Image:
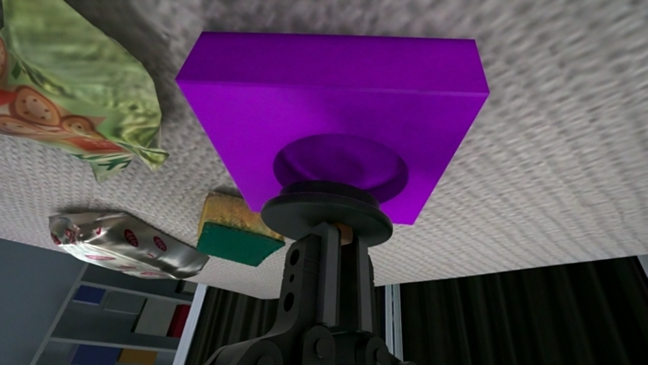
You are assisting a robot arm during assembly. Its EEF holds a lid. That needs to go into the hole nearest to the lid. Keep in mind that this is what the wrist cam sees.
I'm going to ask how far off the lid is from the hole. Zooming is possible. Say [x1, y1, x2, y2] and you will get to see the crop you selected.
[150, 20, 450, 320]
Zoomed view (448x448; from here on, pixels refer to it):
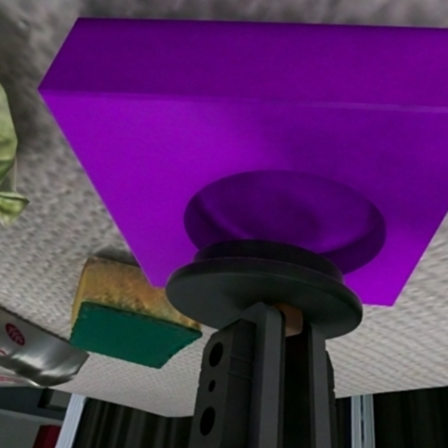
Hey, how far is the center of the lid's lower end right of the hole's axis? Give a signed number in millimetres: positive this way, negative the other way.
-3.7
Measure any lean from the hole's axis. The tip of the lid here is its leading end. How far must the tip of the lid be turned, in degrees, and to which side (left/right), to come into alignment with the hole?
1.6 degrees, left
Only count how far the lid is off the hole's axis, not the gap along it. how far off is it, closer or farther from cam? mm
farther, 7.6 mm
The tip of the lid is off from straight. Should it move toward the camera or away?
away
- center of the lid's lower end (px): [267, 275]
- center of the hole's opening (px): [282, 236]
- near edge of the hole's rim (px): [291, 170]
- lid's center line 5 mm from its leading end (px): [265, 290]
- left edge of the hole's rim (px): [184, 226]
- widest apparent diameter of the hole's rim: 203 px
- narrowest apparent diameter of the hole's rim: 110 px
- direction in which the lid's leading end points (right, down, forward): [0.13, -0.88, 0.46]
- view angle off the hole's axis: 57.8 degrees
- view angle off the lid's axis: 66.5 degrees
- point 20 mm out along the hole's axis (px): [277, 295]
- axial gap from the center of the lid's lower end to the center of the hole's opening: 10.3 mm
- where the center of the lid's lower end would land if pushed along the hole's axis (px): [270, 247]
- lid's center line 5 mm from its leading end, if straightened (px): [265, 290]
